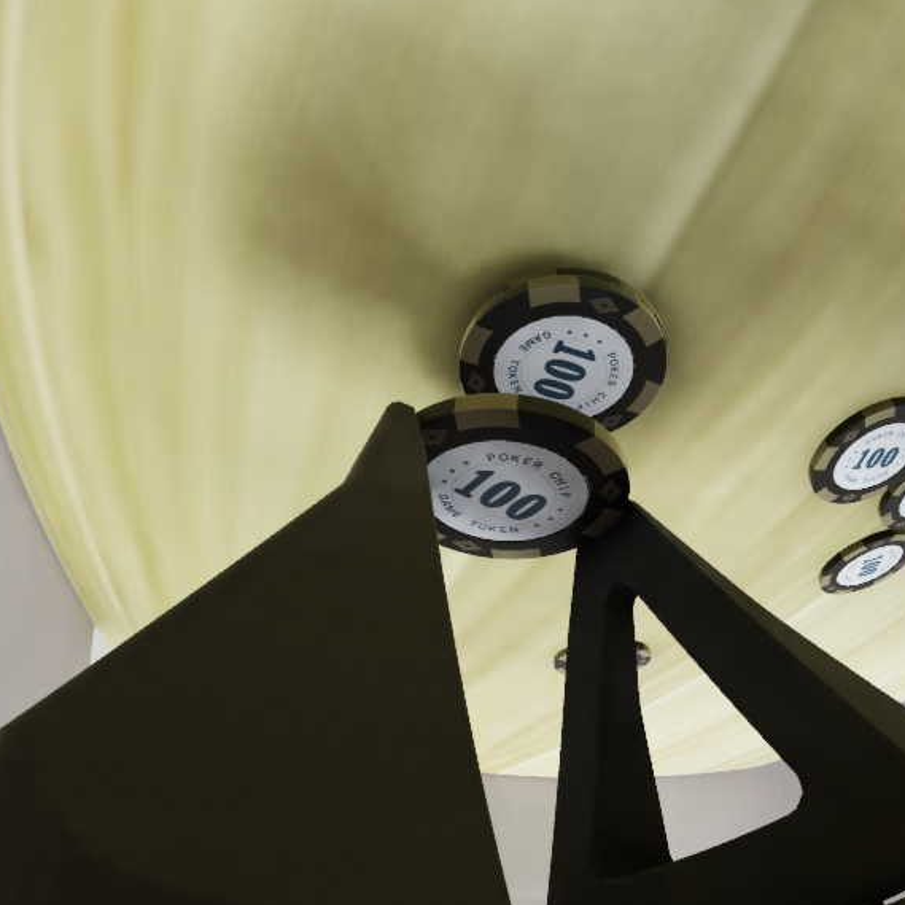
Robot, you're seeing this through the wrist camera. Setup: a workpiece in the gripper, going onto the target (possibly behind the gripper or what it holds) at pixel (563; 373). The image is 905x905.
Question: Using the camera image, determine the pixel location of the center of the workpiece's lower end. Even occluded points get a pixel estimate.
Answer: (504, 481)
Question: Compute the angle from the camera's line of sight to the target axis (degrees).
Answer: 41.2
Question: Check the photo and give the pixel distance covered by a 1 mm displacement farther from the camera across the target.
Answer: 3.9
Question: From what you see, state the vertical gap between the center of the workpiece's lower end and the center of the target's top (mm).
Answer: 24
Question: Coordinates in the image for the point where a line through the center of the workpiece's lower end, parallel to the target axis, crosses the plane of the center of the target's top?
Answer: (507, 382)
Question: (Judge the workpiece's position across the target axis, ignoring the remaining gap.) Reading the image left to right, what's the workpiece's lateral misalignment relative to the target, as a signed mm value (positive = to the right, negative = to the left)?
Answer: -11 mm
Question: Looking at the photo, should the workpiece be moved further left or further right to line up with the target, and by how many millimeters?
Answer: Further right, 11 mm
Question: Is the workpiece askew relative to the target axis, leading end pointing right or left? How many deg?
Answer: 1.8° right
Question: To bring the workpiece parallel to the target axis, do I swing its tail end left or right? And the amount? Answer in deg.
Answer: 1.8° right
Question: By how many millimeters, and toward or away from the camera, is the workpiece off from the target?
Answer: 2 mm away from the camera.
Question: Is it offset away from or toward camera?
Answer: Away
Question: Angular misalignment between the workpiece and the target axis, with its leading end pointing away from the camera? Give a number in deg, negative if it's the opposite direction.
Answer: -0.3
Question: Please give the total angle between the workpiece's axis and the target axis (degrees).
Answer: 1.8
